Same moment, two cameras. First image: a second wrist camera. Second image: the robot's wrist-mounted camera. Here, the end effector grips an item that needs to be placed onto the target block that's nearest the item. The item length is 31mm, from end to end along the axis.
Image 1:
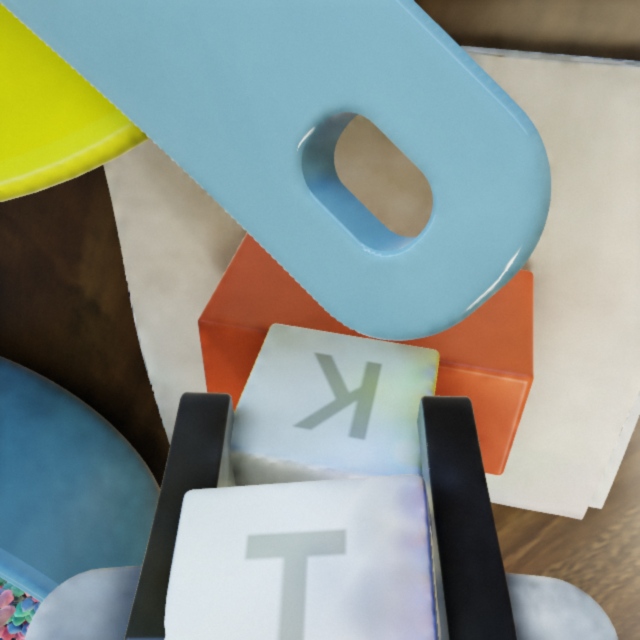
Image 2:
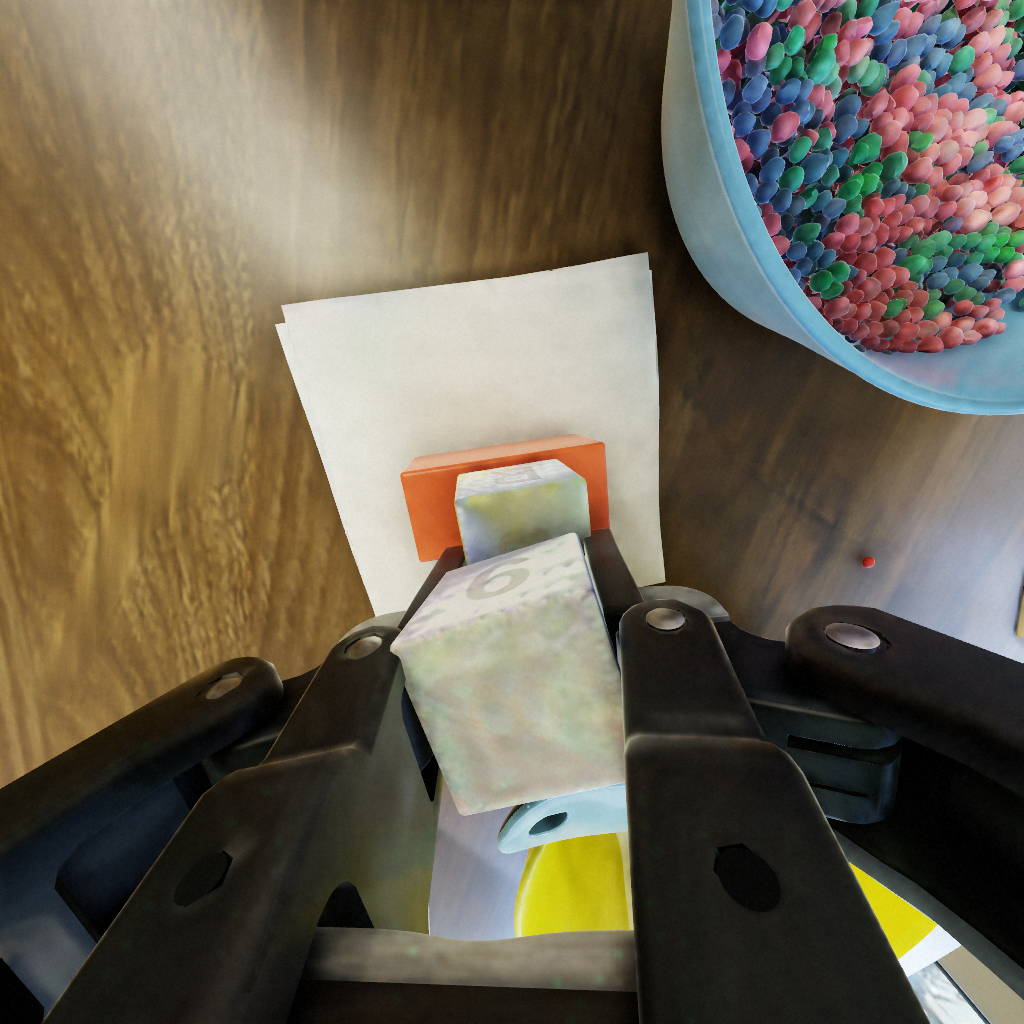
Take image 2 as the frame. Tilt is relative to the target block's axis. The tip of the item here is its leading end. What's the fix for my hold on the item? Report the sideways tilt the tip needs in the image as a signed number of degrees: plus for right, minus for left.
-10°

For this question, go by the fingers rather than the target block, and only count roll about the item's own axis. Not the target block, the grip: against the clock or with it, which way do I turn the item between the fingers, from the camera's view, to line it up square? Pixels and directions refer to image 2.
with

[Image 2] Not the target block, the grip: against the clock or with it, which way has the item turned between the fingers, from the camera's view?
against

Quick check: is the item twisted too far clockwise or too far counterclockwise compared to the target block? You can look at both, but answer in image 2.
counterclockwise

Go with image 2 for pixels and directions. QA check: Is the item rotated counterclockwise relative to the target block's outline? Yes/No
Yes

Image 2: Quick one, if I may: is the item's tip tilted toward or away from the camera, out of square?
Away

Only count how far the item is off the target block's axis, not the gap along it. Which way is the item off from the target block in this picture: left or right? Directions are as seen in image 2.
left

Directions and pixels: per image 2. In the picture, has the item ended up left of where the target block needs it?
Yes

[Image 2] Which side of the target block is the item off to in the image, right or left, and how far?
Left, 4.6 mm

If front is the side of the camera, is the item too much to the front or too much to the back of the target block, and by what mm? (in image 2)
Too much to the back, 10.5 mm.

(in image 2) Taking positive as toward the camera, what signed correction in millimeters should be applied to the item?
+10.5 mm
